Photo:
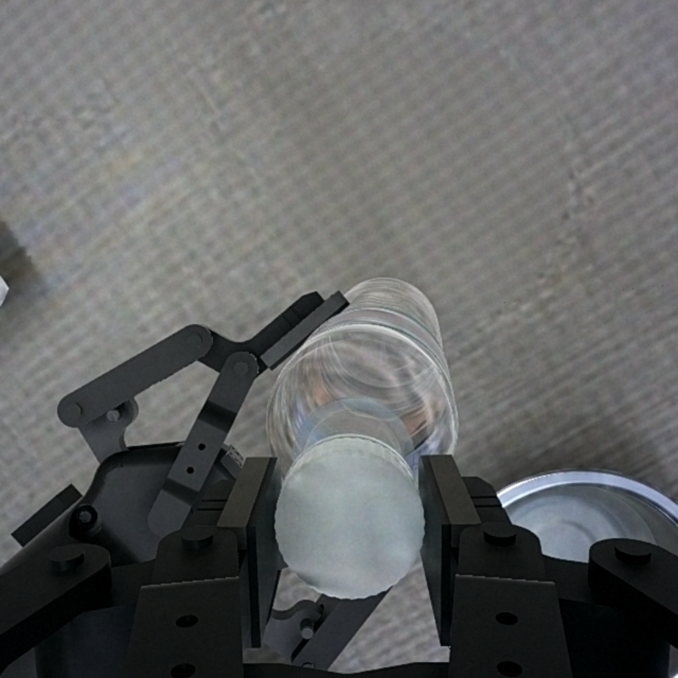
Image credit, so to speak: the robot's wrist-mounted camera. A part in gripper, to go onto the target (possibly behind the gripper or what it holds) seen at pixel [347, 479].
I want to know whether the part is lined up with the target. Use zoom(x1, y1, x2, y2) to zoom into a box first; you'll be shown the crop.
zoom(240, 360, 480, 600)
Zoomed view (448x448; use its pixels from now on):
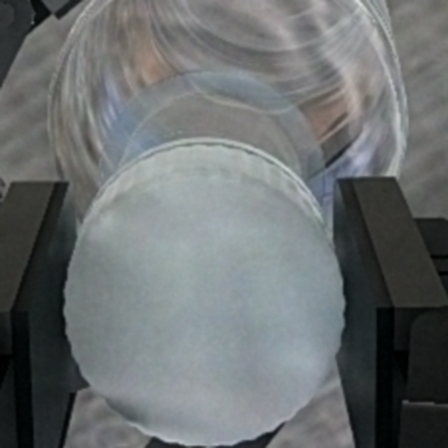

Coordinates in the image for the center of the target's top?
[200, 223]

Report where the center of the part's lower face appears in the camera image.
[204, 268]

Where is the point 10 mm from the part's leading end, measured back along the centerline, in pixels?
[202, 293]

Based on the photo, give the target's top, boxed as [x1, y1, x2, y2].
[103, 129, 299, 314]

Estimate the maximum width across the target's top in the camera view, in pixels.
198

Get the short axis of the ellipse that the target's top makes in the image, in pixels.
183

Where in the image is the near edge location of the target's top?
[220, 130]

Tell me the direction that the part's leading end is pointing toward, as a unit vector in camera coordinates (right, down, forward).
[0.03, -0.04, 1.00]

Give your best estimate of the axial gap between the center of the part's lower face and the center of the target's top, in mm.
14.2

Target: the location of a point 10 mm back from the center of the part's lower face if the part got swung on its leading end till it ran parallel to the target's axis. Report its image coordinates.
[197, 305]

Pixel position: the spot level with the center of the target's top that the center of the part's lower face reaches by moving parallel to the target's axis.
[213, 223]

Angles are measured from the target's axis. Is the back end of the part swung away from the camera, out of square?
No

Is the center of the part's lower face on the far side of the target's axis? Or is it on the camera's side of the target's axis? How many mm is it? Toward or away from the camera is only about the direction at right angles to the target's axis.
0.3 mm to the camera's side

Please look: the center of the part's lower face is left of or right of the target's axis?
Right

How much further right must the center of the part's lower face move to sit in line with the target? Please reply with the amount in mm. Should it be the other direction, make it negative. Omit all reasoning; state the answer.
-1.6
